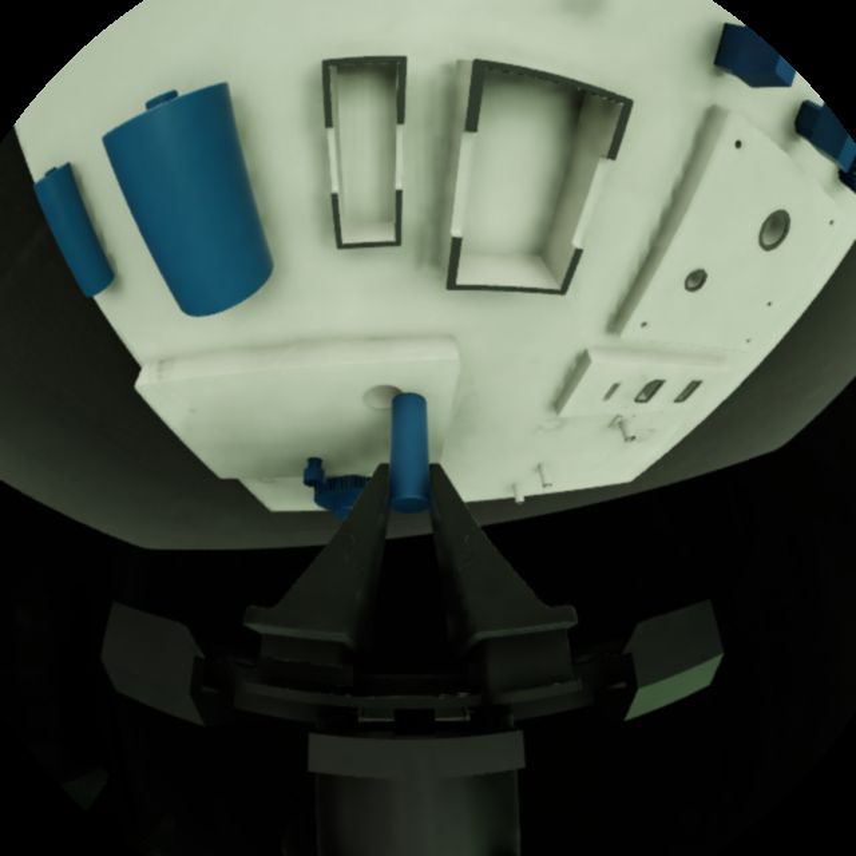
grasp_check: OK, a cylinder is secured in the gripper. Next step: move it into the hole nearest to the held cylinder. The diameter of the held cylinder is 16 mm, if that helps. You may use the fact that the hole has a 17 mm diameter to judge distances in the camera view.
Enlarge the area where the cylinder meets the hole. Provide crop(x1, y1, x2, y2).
crop(330, 330, 520, 520)
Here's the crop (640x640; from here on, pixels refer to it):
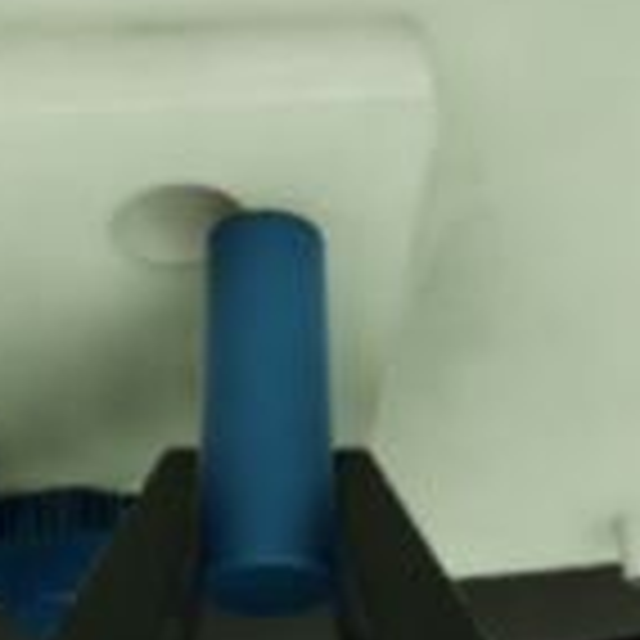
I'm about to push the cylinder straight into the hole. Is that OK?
Not yet. Tilt the cylinder's back end 4 degrees to the right and 5 degrees further from the camera, pivoting on its leading end. Move the cylinder 10.9 mm to the left and 4.1 mm nearer to the camera. Then slide it straight in.
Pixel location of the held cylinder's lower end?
(265, 246)
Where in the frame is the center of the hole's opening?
(181, 225)
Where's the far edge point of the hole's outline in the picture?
(185, 263)
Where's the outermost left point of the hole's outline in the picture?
(115, 230)
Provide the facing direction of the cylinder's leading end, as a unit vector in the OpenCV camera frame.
[-0.03, -0.81, 0.59]
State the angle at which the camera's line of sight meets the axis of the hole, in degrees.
54
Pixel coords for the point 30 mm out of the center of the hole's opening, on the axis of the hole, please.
(189, 432)
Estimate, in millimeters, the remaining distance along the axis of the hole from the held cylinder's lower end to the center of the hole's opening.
1.3 mm
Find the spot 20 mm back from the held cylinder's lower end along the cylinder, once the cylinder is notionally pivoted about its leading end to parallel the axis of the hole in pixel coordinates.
(276, 378)
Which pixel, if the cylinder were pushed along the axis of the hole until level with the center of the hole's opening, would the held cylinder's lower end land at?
(264, 238)
